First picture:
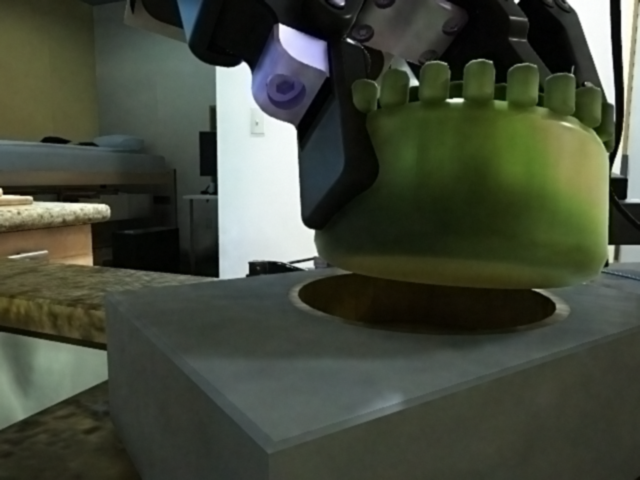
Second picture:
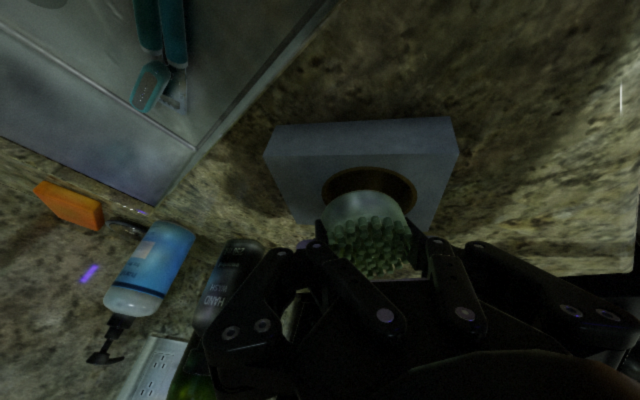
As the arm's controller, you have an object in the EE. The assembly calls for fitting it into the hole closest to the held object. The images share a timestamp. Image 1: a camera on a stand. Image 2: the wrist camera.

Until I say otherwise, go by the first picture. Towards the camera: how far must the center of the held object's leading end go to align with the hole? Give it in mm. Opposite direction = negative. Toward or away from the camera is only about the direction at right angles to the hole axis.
-13.8

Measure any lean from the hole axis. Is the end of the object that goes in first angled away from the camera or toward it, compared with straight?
toward

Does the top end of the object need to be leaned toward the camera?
Yes

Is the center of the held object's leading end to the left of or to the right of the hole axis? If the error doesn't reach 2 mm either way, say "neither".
right

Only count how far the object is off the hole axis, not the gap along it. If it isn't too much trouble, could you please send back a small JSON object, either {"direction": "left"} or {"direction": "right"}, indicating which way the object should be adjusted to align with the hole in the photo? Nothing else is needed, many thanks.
{"direction": "left"}
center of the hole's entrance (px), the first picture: (420, 293)
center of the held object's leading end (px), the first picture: (448, 275)
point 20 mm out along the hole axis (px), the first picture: (423, 214)
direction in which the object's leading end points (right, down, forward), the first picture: [-0.10, 0.98, -0.15]
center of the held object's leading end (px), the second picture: (359, 217)
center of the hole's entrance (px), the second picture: (367, 199)
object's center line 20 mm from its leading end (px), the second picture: (363, 238)
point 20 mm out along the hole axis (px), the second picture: (365, 222)
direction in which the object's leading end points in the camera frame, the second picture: [-0.03, -0.67, 0.74]
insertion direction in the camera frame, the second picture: [0.17, -0.81, 0.57]
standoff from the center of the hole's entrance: 7.6 mm
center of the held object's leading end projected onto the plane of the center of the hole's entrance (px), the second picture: (359, 209)
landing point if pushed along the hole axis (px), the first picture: (447, 308)

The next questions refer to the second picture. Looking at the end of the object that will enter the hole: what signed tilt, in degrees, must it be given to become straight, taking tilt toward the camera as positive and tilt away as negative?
11.3°

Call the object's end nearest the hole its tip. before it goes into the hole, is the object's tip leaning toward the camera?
no
